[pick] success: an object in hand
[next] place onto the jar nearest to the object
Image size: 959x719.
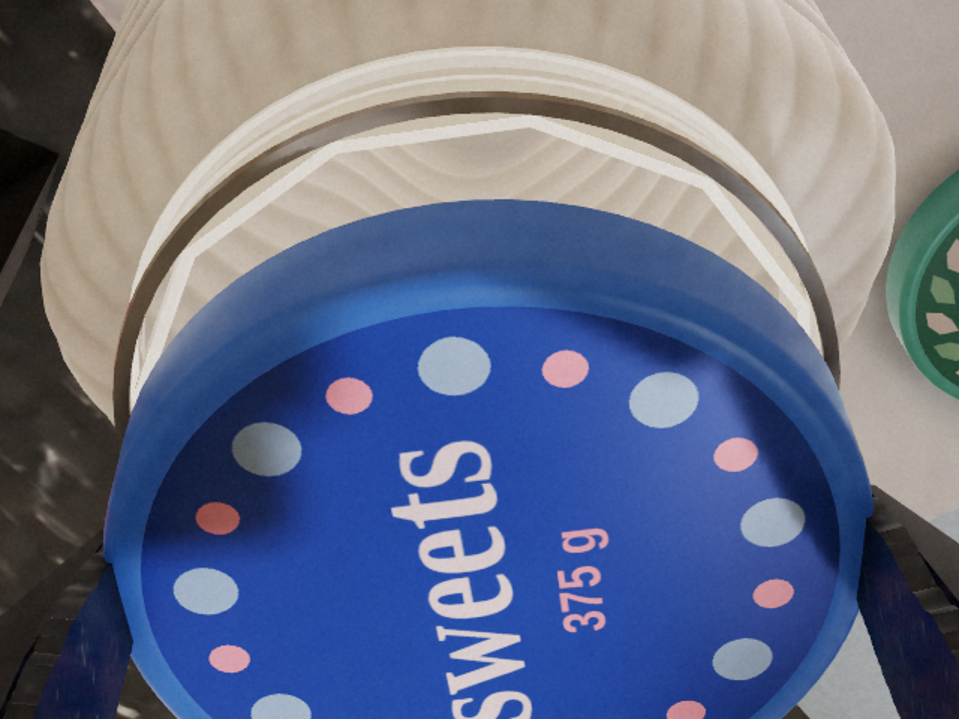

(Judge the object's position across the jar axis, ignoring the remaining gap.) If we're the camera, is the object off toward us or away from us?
away from us
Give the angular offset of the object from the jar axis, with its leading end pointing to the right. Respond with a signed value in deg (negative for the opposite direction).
+1
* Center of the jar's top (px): (482, 426)
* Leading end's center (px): (489, 514)
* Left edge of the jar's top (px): (116, 454)
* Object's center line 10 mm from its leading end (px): (493, 574)
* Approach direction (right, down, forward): [-0.06, -0.54, 0.84]
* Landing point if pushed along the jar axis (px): (488, 499)
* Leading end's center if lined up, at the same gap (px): (483, 440)
